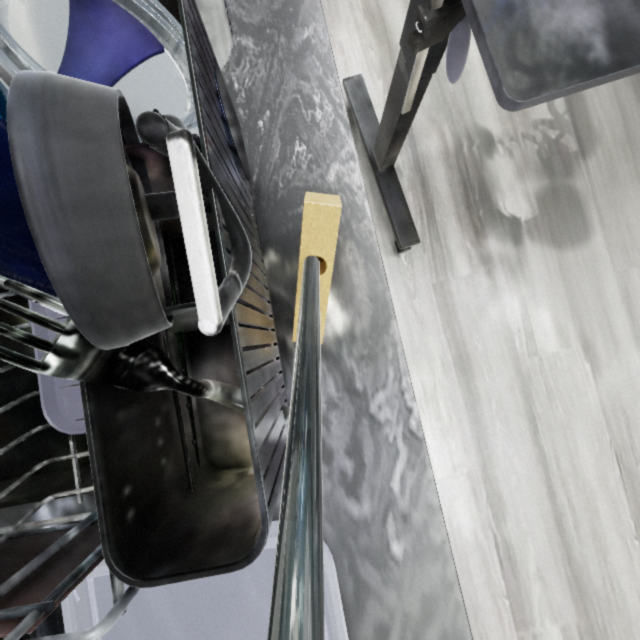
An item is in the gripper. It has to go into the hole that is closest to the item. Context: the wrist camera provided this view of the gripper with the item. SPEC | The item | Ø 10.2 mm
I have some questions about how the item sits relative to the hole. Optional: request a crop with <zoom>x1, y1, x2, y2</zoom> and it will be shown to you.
<zoom>270, 200, 370, 300</zoom>
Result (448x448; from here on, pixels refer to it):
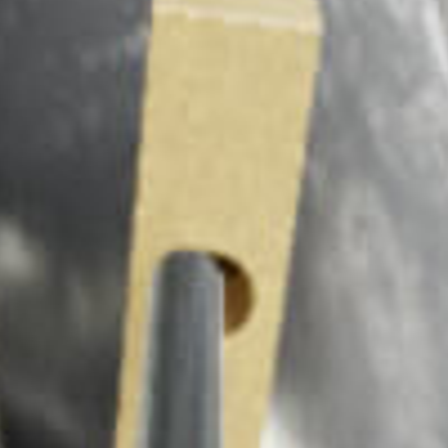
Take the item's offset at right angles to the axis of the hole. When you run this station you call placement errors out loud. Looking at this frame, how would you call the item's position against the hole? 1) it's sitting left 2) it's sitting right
1
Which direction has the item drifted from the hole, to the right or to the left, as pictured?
It has drifted to the left.
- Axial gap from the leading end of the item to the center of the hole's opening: 3.0 mm
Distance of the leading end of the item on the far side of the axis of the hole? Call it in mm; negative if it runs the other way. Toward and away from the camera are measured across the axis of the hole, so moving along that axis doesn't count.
-3.3
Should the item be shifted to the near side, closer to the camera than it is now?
No
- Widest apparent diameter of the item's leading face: 70 px
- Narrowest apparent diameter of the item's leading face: 66 px
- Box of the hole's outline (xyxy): [159, 251, 254, 340]
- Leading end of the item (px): x=186, y=281
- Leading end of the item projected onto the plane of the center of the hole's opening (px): x=186, y=274
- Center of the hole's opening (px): x=207, y=297
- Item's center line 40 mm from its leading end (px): x=181, y=406
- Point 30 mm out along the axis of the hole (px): x=203, y=383
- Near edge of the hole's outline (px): x=209, y=251
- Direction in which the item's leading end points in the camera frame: [-0.01, -0.53, 0.85]
